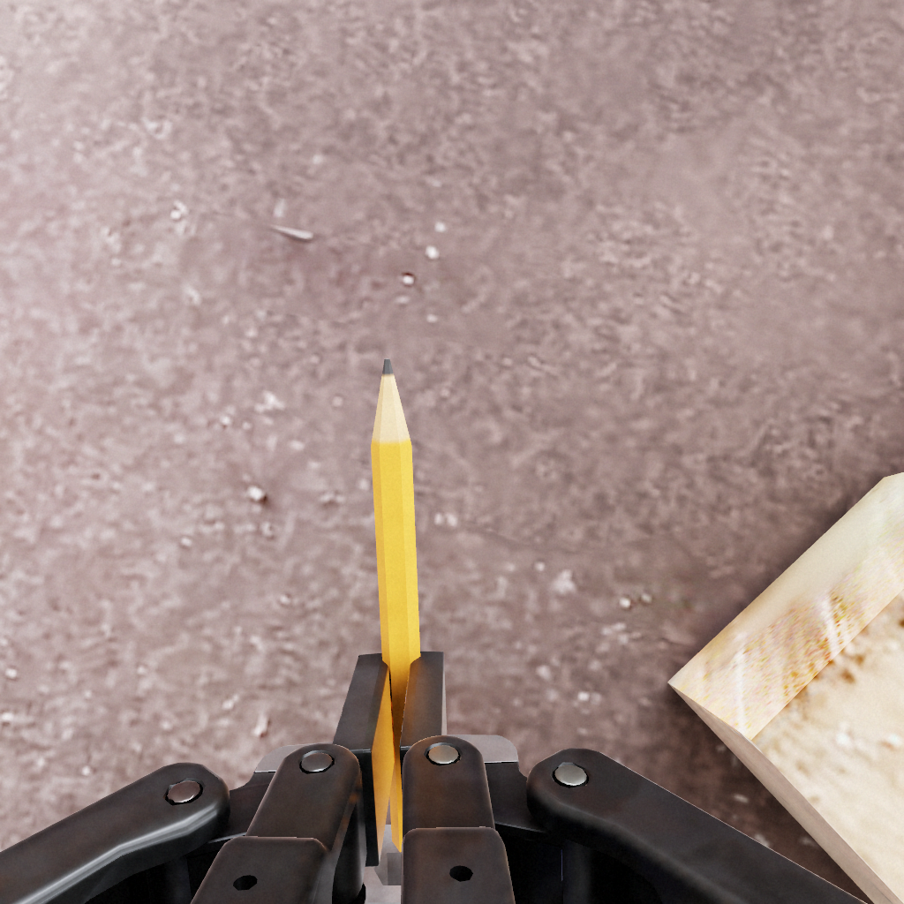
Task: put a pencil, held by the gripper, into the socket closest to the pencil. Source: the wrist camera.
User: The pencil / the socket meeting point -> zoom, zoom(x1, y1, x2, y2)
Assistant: zoom(350, 774, 480, 904)
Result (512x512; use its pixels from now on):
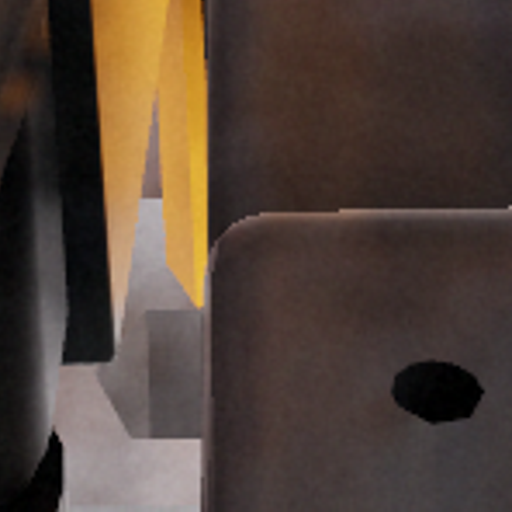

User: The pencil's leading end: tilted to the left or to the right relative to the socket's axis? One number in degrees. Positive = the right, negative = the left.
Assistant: +1

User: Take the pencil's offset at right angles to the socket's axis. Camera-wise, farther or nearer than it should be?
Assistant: Farther

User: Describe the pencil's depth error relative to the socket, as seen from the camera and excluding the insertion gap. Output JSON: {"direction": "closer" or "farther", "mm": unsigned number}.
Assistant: {"direction": "farther", "mm": 1.9}

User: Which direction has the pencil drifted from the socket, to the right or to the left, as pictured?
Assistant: It has drifted to the right.

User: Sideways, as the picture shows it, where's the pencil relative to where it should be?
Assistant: Too far right
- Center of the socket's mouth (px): (184, 372)
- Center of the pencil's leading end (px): (236, 261)
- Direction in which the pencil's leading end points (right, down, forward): [0.03, 0.98, 0.21]
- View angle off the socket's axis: 47°
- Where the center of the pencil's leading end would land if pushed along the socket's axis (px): (238, 341)
